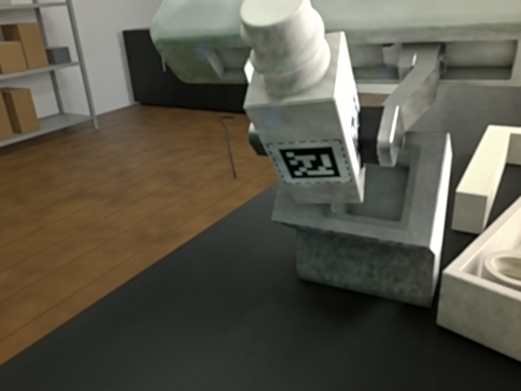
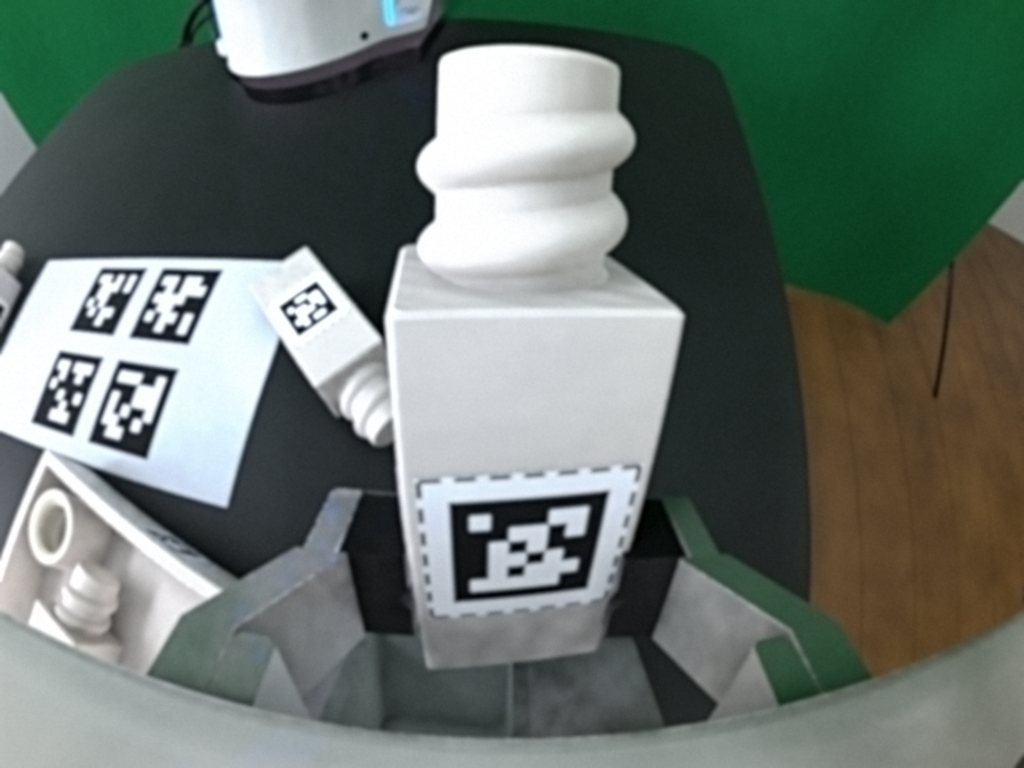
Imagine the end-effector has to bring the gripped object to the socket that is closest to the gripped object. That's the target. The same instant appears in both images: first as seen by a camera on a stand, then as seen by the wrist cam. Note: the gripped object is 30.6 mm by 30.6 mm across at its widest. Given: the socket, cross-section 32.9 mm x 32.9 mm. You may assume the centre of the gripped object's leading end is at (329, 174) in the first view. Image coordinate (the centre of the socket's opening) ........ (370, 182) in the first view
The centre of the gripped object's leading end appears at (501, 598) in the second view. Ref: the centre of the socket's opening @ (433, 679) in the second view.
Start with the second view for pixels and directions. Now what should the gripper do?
Swing the gripped object's back end 20 degrees further from the camera, pivoting on its leading end. Twist it 10 degrees clockwise, as seen from its back end. Move the gripped object 13.5 mm to the left and 1.7 mm nearer to the camera. Then slide it straight in.
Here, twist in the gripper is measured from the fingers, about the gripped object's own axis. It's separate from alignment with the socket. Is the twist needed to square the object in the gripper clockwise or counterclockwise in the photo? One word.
clockwise
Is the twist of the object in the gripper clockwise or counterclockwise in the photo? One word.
counterclockwise
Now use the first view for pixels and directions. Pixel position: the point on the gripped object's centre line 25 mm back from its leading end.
(317, 138)
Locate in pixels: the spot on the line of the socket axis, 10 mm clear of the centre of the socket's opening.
(366, 177)
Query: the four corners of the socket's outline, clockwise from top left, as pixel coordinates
(342, 145), (412, 151), (400, 222), (330, 211)
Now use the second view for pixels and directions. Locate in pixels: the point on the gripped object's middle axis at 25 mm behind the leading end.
(506, 504)
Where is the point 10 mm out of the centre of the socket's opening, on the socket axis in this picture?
(431, 644)
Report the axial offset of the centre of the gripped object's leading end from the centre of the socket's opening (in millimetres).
20.9
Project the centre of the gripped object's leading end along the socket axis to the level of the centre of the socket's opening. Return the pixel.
(497, 676)
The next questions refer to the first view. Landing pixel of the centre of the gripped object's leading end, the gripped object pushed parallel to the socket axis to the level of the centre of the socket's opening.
(341, 184)
